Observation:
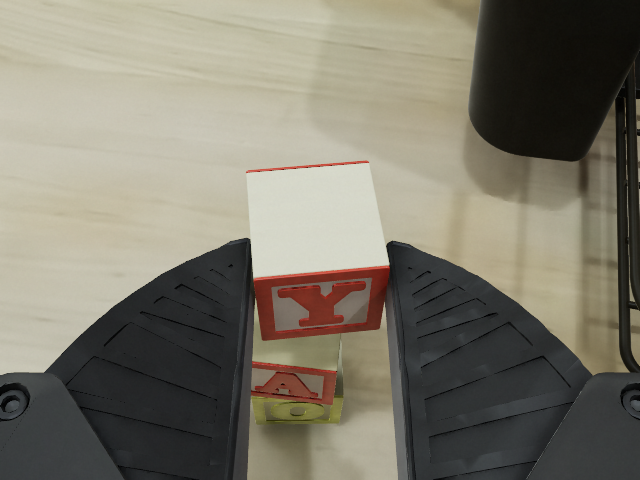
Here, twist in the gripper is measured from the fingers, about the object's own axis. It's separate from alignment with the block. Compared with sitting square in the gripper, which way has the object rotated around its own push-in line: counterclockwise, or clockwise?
It has rotated counterclockwise, by 6 degrees.

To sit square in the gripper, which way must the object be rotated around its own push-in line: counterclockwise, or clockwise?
It must be rotated clockwise, by 6 degrees.

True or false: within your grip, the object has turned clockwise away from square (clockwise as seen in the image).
False

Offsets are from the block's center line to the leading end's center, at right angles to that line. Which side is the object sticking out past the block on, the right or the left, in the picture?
right

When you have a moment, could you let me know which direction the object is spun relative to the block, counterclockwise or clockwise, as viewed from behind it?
Counterclockwise

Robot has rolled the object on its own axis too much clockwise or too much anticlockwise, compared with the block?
anticlockwise

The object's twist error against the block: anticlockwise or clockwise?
The twist error is anticlockwise.

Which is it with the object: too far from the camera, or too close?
Too close to the camera, 2 mm.

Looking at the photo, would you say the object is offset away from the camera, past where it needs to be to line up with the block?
No

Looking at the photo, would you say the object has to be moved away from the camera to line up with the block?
Yes

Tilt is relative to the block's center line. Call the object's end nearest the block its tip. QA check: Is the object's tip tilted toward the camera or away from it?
The tip is tilted 4° toward the camera.

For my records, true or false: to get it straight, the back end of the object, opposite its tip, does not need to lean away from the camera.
True
